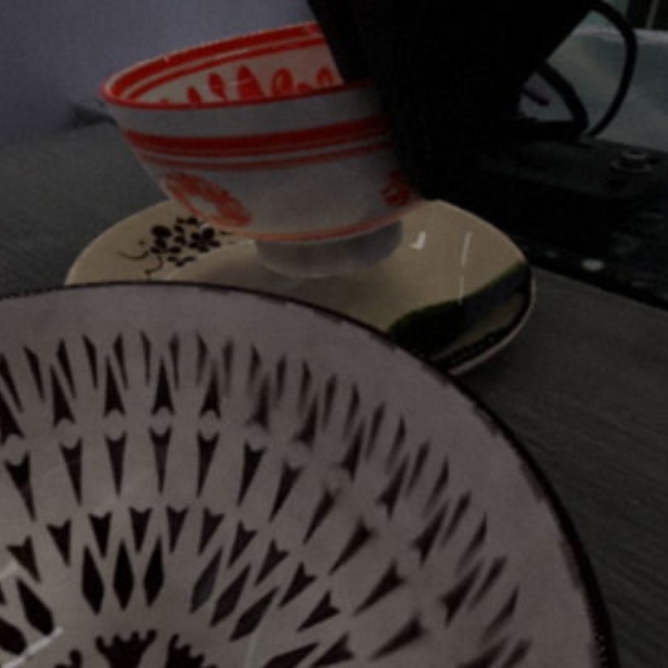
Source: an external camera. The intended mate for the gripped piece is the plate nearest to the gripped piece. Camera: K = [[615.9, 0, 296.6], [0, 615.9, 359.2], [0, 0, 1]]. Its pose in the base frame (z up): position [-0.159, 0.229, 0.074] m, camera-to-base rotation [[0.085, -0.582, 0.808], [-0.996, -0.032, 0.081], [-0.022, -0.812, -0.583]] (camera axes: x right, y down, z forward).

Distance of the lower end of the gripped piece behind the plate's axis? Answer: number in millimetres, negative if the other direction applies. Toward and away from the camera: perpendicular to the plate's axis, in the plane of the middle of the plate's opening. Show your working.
Lower end at [330, 245], plate at [296, 258]
Gap along the axis ≈ 4.3 mm
Pushed straight in, it lands at [329, 256]
Its miss has a component of 1.5 px away from the viewer
Scale that way ≈ 1.33 px/mm
Offset = 1.5 / 1.33 = 1.1 mm
Answer: 1.1
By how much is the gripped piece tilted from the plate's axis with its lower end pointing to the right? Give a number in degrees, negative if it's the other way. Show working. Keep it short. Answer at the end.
Lower end at [330, 245]
50 mm back along its center line: [309, 85]
If it were straight, that would be at [331, 83]
The difference has a component of 22.4 px to the left
At about 3.49 px/mm, that's 22.4 / 3.49 = 6.4 mm
Its rear end leans asin(6.4 / 50) = 7° that way, so its lower end points to the right
Answer: 7
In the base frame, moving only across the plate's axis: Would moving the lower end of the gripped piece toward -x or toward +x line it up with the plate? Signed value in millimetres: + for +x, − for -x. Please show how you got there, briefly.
Move to the right ≈ -11.2 mm, along [0.07, -1.00, 0.00]
Move away from the viewer ≈ -1.1 mm, along [1.00, 0.07, 0.00]
x: -11.2 × 0.07 + -1.1 × 1.0 = -1.9 mm
Answer: -1.9
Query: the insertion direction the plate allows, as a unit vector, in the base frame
[0.00, 0.00, -1.00]
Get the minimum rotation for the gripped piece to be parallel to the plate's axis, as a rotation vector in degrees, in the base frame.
[7, 0, 0]
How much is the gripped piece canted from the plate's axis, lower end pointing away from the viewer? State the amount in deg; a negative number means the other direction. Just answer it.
-1
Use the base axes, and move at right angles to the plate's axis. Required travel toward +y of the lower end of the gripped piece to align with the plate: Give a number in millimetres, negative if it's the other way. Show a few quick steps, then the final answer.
Move to the right ≈ -11.2 mm, along [0.07, -1.00, 0.00]
Move away from the viewer ≈ -1.1 mm, along [1.00, 0.07, 0.00]
y: -11.2 × -1.0 + -1.1 × 0.07 = 11.1 mm
Answer: 11.1
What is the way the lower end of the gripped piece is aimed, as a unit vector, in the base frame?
[0.00, -0.13, -0.99]
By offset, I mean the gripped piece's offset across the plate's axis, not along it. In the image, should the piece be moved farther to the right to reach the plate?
No
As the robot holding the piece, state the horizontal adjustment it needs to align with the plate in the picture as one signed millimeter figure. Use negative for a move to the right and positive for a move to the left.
+11.2 mm
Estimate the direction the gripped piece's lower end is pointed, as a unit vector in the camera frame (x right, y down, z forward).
[0.15, 0.81, 0.56]
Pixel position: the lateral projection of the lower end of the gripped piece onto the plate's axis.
[296, 246]
